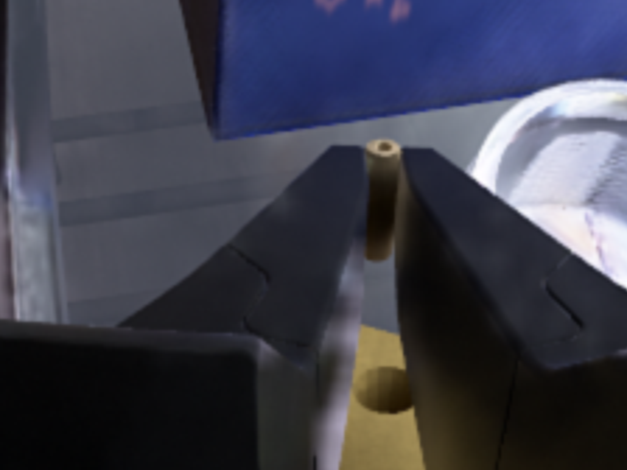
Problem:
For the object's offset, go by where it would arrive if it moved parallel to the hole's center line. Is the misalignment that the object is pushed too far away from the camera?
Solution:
Yes
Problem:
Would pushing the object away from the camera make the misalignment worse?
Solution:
Yes
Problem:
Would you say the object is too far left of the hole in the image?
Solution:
Yes
